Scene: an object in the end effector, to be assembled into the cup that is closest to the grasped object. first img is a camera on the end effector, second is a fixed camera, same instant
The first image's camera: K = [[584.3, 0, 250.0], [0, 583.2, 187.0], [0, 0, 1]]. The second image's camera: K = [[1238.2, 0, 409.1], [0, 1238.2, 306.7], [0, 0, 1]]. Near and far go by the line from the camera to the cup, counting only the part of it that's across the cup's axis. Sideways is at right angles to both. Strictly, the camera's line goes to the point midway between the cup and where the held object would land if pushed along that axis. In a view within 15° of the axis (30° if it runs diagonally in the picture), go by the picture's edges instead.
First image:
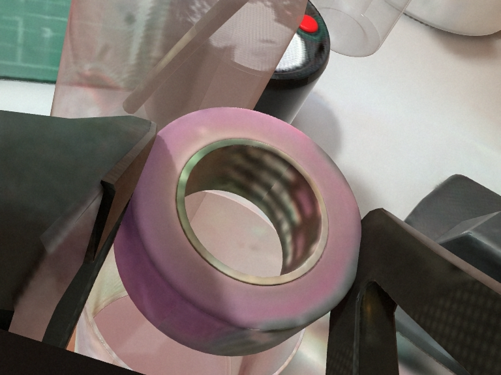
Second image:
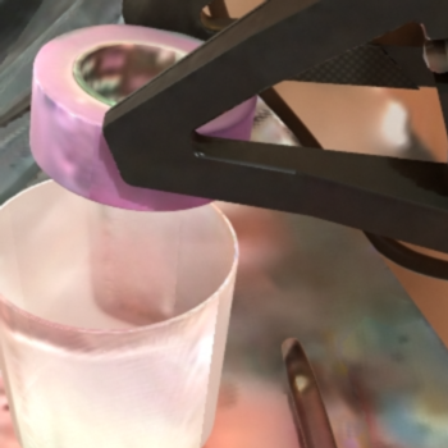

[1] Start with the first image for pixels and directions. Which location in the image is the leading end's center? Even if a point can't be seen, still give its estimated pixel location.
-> (223, 246)
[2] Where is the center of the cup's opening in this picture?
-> (202, 282)
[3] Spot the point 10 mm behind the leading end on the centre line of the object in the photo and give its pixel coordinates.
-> (241, 224)
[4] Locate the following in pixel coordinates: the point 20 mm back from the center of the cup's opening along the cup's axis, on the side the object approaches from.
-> (227, 239)
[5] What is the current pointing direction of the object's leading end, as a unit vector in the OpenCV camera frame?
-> [-0.36, 0.48, 0.80]
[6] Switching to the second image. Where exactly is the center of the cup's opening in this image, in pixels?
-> (110, 245)
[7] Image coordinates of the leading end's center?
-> (139, 150)
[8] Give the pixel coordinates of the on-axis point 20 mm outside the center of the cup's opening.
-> (108, 170)
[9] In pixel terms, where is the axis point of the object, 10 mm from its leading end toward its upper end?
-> (144, 108)
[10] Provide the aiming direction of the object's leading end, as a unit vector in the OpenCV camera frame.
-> [-0.23, 0.77, 0.60]
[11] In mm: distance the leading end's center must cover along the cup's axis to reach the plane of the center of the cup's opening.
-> 26.5 mm
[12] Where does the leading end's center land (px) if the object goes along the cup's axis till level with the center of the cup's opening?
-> (140, 252)
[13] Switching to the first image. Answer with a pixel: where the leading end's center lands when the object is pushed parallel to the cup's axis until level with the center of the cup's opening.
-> (189, 303)
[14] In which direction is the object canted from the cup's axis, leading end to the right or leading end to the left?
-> left
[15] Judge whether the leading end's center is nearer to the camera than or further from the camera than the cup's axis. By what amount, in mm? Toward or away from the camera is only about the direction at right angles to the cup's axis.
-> nearer, 6.6 mm
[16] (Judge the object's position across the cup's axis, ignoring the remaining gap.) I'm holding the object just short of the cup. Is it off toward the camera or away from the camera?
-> It's off toward the camera.
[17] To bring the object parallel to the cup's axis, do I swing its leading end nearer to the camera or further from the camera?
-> nearer
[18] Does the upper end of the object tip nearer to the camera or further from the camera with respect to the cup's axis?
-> nearer
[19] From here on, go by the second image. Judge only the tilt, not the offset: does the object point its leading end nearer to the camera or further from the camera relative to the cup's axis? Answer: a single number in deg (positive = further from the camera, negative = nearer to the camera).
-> -2
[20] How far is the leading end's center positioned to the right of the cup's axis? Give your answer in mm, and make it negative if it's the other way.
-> +6.2
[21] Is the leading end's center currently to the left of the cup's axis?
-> no
